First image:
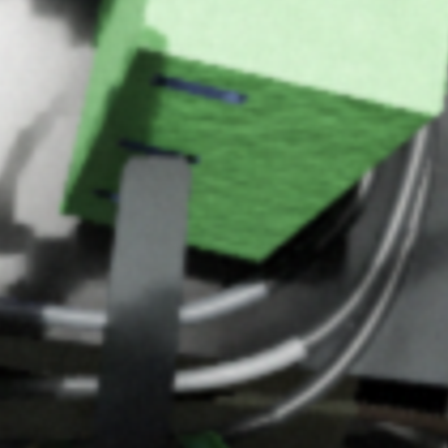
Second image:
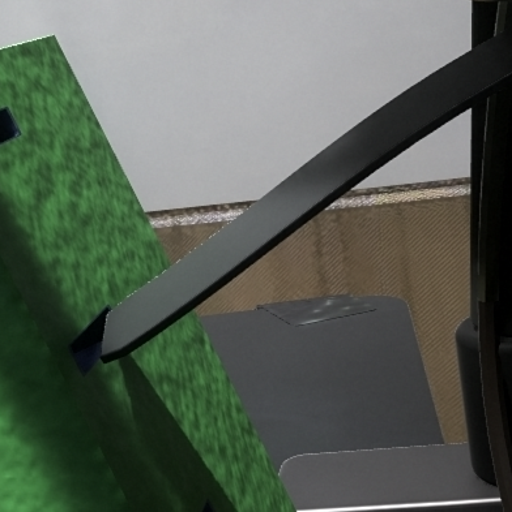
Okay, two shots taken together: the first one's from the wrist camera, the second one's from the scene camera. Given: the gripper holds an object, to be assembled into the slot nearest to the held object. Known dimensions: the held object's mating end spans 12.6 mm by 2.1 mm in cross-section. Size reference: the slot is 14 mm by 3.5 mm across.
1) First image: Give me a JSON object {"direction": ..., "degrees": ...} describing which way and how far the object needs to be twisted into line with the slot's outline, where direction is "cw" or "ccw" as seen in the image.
{"direction": "cw", "degrees": 14}

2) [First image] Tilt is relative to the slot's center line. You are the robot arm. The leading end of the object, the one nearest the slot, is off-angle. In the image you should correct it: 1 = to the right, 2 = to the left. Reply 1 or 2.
1

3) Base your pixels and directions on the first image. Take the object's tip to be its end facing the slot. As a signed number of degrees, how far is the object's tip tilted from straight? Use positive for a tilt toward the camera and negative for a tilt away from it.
-8°
